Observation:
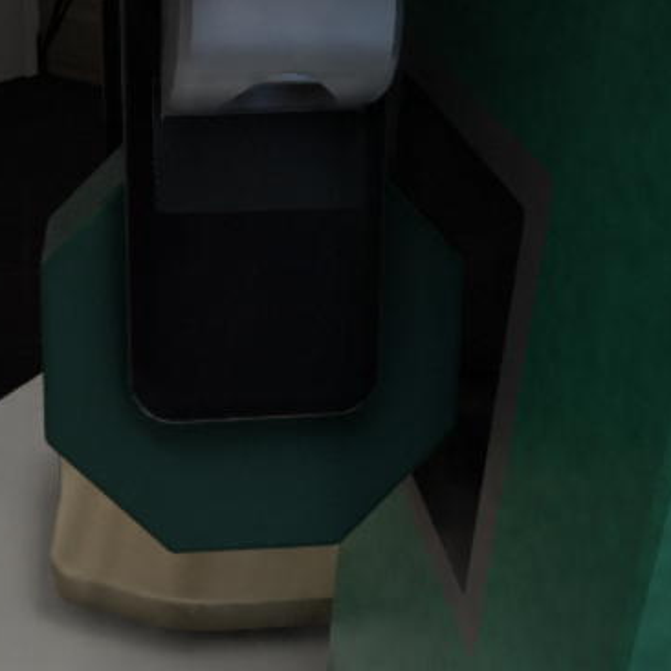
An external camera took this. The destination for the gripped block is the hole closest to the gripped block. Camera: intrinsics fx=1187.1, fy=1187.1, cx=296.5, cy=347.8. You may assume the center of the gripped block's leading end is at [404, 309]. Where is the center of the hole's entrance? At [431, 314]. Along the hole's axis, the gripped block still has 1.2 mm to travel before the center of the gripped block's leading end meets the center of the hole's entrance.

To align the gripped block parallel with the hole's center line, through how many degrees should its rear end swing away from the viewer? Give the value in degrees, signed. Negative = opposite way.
1
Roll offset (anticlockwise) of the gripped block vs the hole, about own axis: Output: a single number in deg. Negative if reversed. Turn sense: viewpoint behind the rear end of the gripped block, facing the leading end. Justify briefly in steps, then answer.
Across its leading end, its midline runs from [401, 393] to [407, 223]
Matched to the hole, that would run from [395, 384] to [414, 229]
So it's rolled about 17° anticlockwise
Answer: 17
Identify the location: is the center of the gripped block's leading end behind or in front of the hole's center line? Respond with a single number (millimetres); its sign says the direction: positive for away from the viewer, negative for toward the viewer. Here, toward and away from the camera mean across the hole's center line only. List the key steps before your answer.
Leading end at [404, 309], hole at [431, 314]
Gap along the axis ≈ 1.2 mm
Pushed straight in, it lands at [415, 309]
Its miss has a component of 16.6 px away from the viewer
Scale that way ≈ 2.56 px/mm
Offset = 16.6 / 2.56 = 6.5 mm
Answer: 6.5
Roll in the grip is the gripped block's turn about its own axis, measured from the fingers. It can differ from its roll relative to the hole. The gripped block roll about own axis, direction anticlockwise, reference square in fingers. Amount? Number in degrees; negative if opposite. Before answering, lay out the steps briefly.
Across its leading end, its midline runs from [401, 393] to [407, 223]
Square in the fingers, that would run from [400, 392] to [408, 223]
So it's rolled about 2° anticlockwise
Answer: 2
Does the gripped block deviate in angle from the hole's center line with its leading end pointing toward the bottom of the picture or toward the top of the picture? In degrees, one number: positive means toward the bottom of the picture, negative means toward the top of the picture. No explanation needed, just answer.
0
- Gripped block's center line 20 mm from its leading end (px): [222, 312]
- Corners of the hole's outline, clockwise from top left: [403, 67], [526, 209], [464, 597], [371, 380]
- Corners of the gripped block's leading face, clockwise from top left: [363, 205], [467, 246], [457, 444], [359, 354]
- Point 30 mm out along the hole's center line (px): [140, 320]
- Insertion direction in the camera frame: [0.99, -0.03, 0.17]
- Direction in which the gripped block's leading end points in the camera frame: [0.98, -0.02, 0.18]
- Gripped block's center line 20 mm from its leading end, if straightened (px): [222, 313]
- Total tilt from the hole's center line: 1 deg
